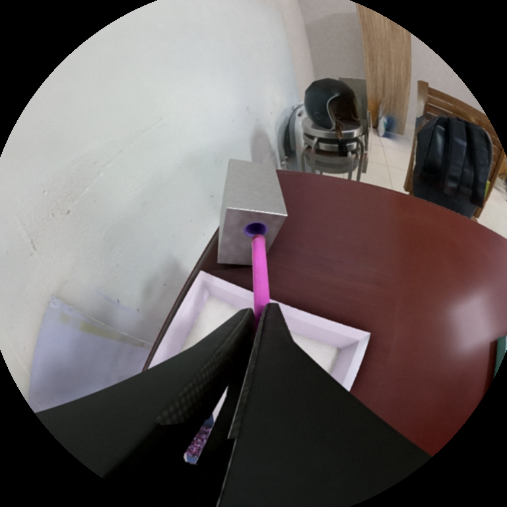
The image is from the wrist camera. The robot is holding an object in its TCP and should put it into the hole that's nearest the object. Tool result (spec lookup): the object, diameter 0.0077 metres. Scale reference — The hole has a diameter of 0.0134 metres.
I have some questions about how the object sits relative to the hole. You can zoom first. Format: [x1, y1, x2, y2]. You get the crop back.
[190, 180, 310, 300]
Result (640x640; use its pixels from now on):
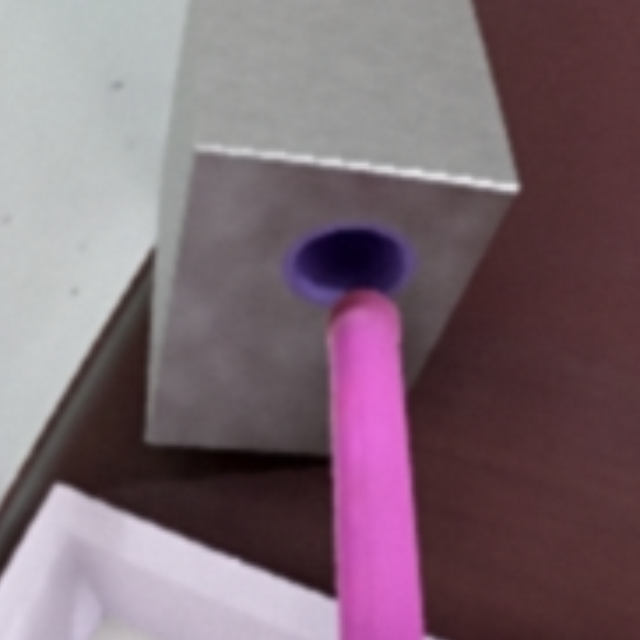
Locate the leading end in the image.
(361, 309)
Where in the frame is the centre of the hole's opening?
(349, 267)
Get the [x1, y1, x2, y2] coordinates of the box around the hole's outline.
[291, 228, 406, 302]
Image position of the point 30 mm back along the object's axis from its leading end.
(376, 552)
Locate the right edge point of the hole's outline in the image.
(407, 262)
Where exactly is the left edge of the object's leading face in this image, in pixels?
(325, 312)
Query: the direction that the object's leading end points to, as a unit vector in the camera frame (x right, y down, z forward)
[-0.03, -0.77, 0.64]
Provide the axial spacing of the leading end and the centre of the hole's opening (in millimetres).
10.1 mm
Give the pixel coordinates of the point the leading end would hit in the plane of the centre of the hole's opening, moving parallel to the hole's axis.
(355, 238)
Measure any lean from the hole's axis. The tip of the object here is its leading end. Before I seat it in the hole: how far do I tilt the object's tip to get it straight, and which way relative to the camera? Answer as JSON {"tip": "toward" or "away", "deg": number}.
{"tip": "toward", "deg": 8.0}
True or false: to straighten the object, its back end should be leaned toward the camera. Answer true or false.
false
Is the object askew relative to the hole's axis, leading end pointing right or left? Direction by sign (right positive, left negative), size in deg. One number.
1.4
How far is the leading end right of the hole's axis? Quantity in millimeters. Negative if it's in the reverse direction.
0.9
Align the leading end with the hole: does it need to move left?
yes
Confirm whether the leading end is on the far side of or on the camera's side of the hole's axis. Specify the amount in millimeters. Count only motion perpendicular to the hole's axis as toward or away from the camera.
camera's side, 5.1 mm
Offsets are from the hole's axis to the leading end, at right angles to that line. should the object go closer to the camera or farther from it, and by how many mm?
farther from the camera, 5.1 mm
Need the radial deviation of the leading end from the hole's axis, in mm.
5.2 mm
